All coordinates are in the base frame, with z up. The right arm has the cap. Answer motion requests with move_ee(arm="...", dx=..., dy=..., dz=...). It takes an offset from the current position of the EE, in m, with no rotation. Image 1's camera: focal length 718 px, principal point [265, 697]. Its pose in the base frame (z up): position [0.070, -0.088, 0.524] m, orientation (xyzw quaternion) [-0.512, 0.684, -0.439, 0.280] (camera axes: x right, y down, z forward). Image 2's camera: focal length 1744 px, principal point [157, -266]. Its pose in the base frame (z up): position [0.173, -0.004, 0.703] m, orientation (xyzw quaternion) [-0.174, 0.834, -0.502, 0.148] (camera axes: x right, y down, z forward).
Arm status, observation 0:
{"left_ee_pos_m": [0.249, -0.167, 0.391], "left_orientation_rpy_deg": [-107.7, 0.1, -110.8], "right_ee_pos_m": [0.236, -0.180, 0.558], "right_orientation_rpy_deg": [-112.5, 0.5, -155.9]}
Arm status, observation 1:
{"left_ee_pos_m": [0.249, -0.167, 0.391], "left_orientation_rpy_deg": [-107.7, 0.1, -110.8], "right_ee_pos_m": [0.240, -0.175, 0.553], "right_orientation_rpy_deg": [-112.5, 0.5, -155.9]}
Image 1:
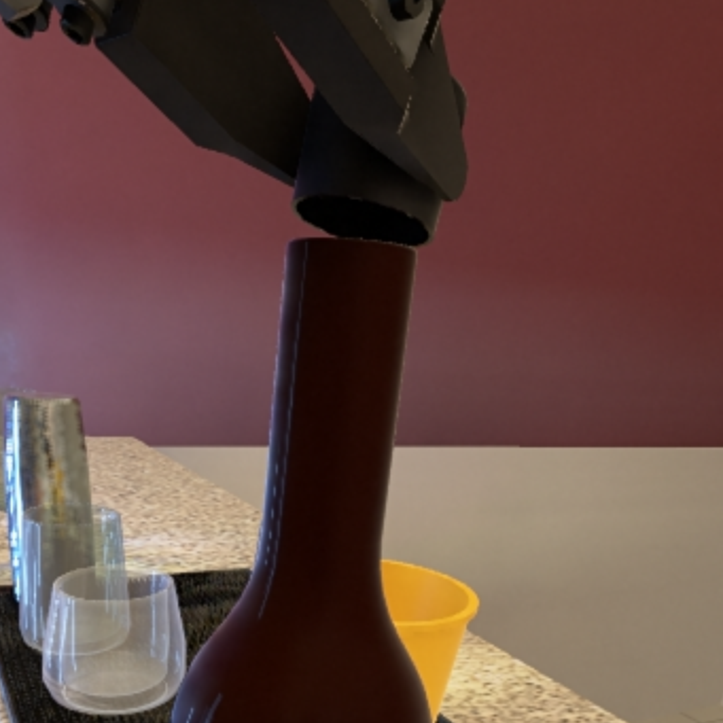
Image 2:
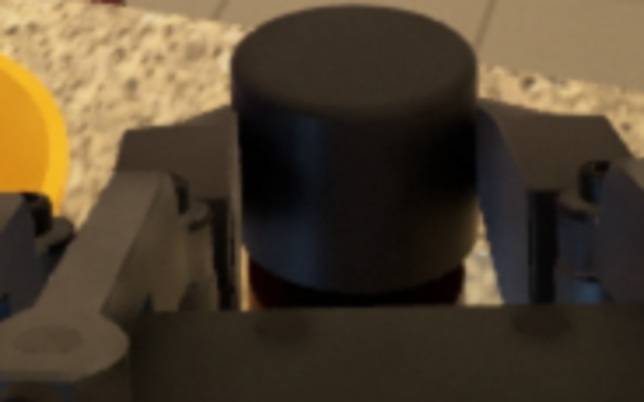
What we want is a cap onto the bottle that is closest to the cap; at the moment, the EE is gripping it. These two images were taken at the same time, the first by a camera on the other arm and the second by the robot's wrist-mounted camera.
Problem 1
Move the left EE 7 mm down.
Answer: move_ee(arm="left", dx=0.000, dy=0.000, dz=-0.007)
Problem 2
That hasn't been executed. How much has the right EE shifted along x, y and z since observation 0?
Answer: [0.004, 0.005, -0.005]
